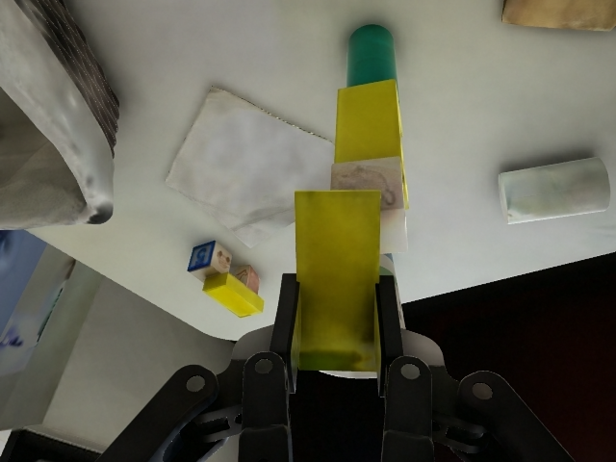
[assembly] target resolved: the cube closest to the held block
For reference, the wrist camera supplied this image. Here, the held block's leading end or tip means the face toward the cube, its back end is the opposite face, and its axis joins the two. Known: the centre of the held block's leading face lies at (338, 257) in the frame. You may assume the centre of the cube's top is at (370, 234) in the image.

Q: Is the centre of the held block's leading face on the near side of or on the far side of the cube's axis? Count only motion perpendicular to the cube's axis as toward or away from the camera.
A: near side

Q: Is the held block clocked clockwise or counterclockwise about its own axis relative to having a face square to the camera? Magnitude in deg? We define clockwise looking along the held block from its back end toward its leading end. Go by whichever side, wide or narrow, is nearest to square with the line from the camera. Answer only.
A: 2° counterclockwise

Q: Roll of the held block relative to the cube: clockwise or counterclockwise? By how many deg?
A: 9° clockwise

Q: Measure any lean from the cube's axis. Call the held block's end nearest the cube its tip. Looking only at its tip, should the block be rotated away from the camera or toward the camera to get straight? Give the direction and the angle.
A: Toward the camera, 14°

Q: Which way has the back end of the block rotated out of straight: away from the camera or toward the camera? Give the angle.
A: Toward the camera, 14°

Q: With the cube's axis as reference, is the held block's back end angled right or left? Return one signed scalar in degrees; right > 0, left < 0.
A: 1

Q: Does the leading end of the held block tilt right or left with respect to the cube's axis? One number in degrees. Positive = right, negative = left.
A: -1

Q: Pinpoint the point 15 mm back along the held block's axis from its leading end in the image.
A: (337, 285)

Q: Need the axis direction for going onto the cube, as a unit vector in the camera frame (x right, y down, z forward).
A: [0.07, -0.79, 0.61]

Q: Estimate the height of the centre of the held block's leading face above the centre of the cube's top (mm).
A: 13

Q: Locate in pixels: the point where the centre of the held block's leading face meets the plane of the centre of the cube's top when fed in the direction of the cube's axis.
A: (339, 230)

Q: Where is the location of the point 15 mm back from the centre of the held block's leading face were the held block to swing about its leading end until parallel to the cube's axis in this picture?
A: (337, 291)
